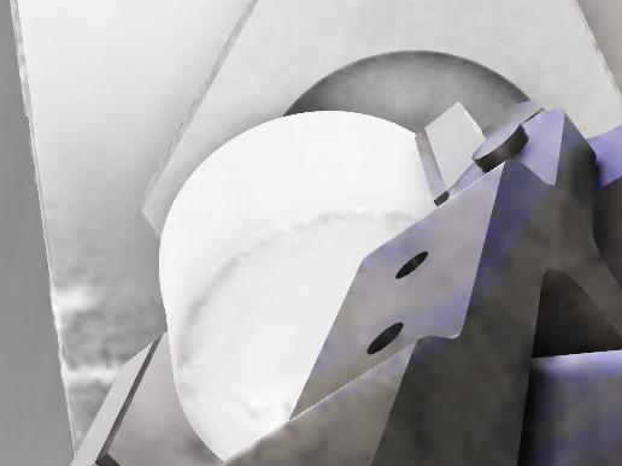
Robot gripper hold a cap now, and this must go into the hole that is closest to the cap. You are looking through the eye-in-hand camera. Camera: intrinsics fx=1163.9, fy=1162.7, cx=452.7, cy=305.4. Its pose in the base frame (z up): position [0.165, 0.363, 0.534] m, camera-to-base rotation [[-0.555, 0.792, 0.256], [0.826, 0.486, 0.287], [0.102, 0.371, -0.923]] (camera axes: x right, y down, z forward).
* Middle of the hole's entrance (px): [413, 212]
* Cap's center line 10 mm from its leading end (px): [334, 300]
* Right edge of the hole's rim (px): [572, 195]
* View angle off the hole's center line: 18 degrees
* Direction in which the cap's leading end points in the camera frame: [-0.23, -0.52, 0.82]
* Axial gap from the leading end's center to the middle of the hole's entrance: 5.0 mm
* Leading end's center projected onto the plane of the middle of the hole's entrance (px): [323, 247]
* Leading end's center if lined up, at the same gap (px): [416, 223]
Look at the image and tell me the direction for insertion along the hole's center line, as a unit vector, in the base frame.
[0.00, 0.00, -1.00]
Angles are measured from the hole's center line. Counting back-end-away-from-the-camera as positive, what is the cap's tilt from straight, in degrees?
11 degrees
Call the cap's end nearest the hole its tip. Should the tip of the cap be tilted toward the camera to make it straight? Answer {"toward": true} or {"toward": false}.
{"toward": false}
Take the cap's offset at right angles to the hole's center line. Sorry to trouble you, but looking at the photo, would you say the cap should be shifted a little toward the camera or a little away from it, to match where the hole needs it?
toward
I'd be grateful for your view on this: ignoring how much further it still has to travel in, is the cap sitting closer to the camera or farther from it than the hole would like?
farther
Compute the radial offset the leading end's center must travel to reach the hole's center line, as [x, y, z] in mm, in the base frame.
[-10.4, 7.5, 0.0]
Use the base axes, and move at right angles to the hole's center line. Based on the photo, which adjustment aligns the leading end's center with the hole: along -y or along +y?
+y
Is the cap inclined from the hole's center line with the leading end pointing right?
No
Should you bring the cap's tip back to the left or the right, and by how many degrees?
The right, 7°
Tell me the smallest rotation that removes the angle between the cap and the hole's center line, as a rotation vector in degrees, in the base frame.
[12, -4, 0]
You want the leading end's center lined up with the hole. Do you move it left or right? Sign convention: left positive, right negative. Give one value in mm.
-12.3
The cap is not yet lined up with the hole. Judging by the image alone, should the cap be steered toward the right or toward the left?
Toward the right
